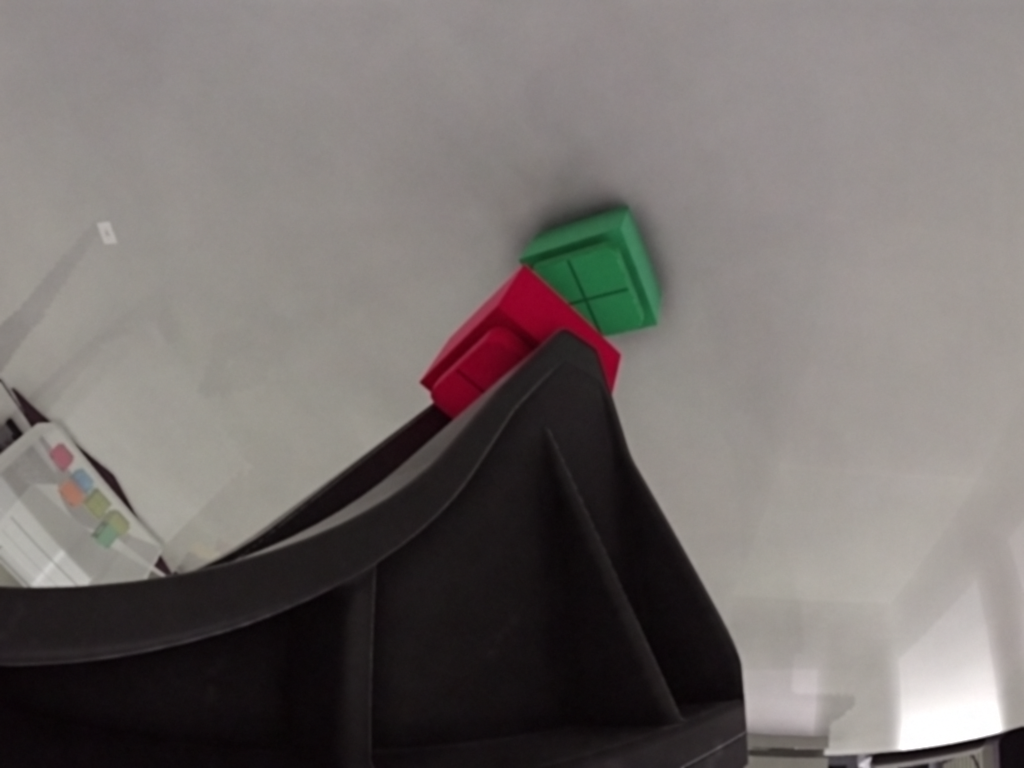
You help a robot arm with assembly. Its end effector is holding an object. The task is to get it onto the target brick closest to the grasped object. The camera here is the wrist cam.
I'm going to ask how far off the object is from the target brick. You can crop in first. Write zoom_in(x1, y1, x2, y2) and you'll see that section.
zoom_in(350, 170, 670, 490)
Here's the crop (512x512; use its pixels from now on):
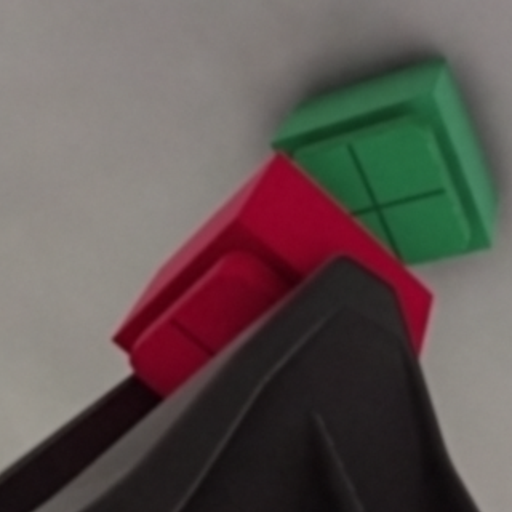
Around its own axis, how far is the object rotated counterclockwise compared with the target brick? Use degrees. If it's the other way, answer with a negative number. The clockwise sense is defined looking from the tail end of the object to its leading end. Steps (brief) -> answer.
Across its leading end, its midline runs from [214, 213] to [363, 345]
Matched to the target brick, that would run from [246, 194] to [330, 358]
So it's rolled about 24° counterclockwise
=> +24
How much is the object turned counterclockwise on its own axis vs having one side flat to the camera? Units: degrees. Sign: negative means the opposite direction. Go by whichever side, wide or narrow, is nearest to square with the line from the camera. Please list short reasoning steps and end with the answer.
Across its leading end, its midline runs from [214, 213] to [363, 345]
Square to the camera, that would run from [198, 237] to [383, 324]
So it's rolled about 20° clockwise
=> -20
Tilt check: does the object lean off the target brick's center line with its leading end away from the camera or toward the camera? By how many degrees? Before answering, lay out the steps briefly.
Leading end at [290, 280]
10 mm back along its center line: [273, 318]
If it were straight, that would be at [272, 318]
The difference has a component of 0.3 px toward the camera
At about 5.16 px/mm, that's 0.3 / 5.16 = 0.1 mm
Its tail end leans asin(0.1 / 10) = 1° that way, so its leading end points away from the camera
=> away, 1°
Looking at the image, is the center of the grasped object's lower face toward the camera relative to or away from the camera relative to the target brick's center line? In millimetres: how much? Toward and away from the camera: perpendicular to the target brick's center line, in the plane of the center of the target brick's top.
away, 3.7 mm
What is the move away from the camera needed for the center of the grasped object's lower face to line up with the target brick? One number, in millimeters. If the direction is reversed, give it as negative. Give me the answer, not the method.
-3.7
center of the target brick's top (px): [377, 207]
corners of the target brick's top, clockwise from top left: [279, 162], [420, 120], [473, 254], [338, 284]
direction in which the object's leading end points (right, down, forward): [0.29, -0.61, 0.74]
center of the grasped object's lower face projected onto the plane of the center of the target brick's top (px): [327, 205]
